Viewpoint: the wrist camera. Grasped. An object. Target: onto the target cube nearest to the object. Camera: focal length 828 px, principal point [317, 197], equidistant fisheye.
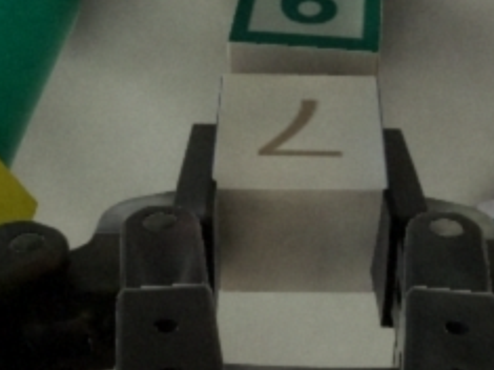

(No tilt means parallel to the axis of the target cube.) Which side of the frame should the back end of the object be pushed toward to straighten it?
Left

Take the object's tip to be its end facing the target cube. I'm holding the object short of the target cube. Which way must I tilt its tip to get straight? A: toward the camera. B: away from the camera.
A

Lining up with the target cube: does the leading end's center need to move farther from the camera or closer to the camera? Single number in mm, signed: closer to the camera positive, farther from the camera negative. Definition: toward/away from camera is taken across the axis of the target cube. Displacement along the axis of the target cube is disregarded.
2

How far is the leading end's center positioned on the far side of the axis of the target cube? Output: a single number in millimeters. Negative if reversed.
2

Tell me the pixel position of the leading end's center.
[298, 130]

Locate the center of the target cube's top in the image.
[301, 102]

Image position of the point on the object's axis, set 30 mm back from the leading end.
[298, 245]

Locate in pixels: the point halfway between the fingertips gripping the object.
[296, 169]

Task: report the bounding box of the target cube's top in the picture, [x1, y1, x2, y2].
[225, 40, 381, 158]

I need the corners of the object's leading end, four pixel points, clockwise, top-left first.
[221, 72], [378, 74], [366, 181], [227, 179]

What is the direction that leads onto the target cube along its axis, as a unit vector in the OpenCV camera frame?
[0.08, -0.76, 0.65]

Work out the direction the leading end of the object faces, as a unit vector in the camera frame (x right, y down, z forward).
[-0.02, -0.74, 0.67]

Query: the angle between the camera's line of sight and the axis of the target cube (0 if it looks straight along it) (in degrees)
43.1°

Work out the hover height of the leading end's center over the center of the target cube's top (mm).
6 mm

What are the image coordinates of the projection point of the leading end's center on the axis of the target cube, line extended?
[299, 121]

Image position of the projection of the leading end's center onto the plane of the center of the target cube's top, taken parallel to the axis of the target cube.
[300, 110]
